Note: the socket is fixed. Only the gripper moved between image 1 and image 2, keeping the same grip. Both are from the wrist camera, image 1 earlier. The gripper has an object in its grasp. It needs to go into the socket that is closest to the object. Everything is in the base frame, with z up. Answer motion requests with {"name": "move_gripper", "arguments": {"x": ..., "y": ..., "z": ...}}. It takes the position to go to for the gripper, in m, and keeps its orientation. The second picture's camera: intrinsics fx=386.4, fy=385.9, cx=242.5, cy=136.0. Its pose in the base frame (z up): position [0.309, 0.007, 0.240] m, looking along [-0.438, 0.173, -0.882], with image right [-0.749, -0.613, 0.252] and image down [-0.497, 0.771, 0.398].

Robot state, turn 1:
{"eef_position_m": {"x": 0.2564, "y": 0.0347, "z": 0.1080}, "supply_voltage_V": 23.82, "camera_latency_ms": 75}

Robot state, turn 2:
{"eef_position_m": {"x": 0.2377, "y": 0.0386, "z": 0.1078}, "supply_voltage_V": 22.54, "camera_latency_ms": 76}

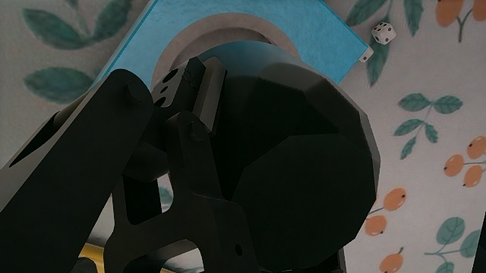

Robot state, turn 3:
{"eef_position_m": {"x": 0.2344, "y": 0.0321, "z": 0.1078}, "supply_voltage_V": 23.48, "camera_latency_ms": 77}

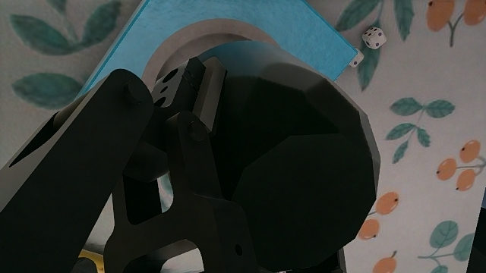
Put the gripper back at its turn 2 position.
{"name": "move_gripper", "arguments": {"x": 0.2377, "y": 0.0386, "z": 0.1078}}
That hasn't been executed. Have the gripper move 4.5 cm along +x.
{"name": "move_gripper", "arguments": {"x": 0.2794, "y": 0.0321, "z": 0.1078}}
